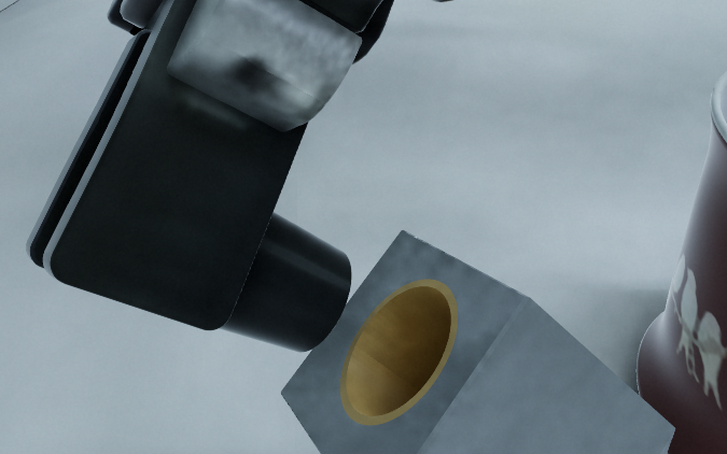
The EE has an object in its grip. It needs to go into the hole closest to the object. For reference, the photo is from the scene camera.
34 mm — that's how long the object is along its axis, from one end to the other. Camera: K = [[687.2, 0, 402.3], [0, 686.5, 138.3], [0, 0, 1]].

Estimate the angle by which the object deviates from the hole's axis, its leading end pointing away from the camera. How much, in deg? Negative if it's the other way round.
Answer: 2
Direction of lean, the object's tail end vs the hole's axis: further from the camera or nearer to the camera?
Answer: Nearer
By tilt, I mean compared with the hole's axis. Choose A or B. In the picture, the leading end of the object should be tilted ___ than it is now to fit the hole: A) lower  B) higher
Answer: A
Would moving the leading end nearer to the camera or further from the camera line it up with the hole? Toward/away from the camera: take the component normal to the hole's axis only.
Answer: Nearer
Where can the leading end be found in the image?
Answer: (319, 300)
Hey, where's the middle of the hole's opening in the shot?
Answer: (396, 347)
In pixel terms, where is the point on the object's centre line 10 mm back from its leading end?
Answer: (266, 277)
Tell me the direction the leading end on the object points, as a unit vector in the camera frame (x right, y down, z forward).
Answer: [0.74, 0.45, 0.50]
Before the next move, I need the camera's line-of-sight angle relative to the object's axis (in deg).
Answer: 60
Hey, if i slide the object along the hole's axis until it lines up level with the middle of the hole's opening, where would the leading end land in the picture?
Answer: (379, 343)
